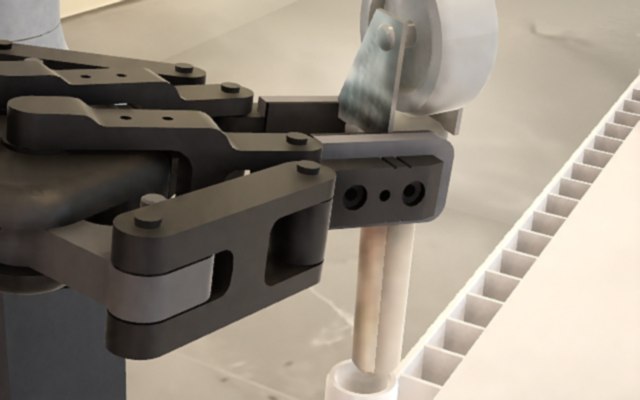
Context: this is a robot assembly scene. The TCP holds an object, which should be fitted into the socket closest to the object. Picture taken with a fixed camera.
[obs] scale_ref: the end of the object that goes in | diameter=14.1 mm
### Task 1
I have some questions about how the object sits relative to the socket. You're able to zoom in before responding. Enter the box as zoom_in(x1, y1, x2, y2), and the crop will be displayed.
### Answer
zoom_in(240, 190, 450, 400)
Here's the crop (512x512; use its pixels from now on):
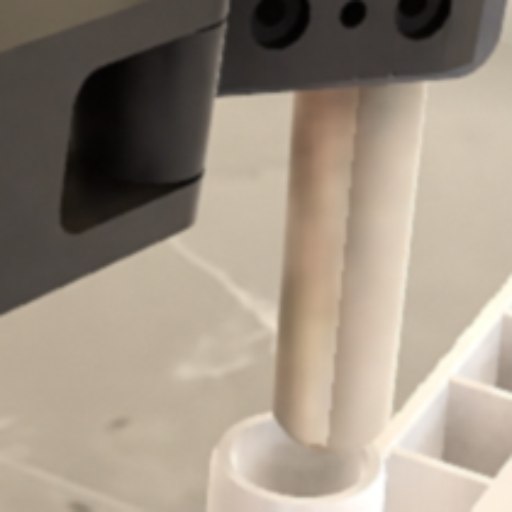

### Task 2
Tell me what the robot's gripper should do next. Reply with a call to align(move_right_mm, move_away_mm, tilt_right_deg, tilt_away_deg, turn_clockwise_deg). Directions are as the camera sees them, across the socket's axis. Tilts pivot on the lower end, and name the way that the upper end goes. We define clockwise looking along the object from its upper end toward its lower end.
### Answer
align(-2.9, -1.3, 0, -1, 0)
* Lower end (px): (327, 430)
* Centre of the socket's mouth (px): (299, 456)
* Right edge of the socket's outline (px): (365, 463)
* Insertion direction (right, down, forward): [-0.06, 0.90, 0.43]
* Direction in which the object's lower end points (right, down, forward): [-0.06, 0.90, 0.42]
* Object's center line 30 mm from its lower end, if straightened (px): (348, 202)
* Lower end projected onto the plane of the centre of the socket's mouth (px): (325, 452)
